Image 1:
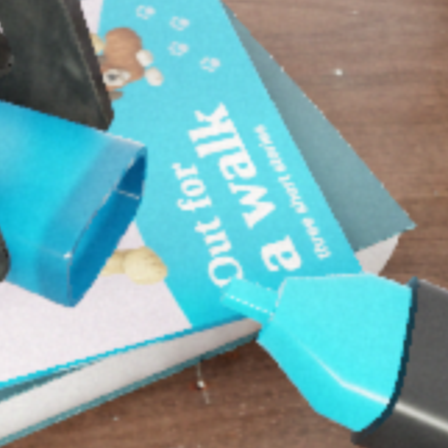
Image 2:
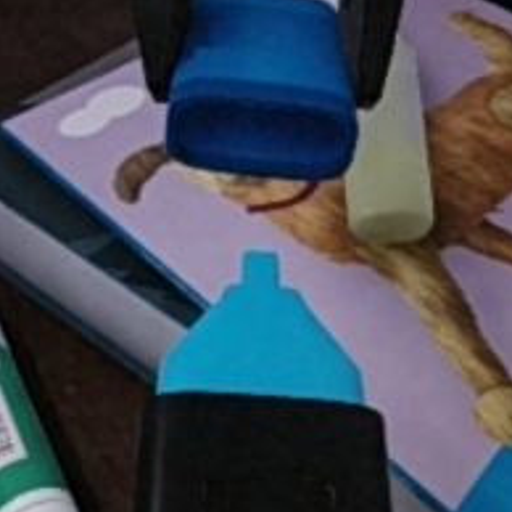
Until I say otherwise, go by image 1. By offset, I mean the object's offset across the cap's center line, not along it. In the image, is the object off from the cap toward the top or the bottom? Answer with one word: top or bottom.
bottom
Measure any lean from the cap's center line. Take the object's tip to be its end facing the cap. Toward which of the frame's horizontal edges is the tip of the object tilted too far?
Toward the top edge
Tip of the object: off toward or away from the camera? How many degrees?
Toward, 4.9°
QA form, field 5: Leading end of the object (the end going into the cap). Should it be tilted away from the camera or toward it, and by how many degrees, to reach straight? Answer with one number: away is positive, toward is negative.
4.9°
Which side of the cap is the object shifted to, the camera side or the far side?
The far side, 3.6 mm.
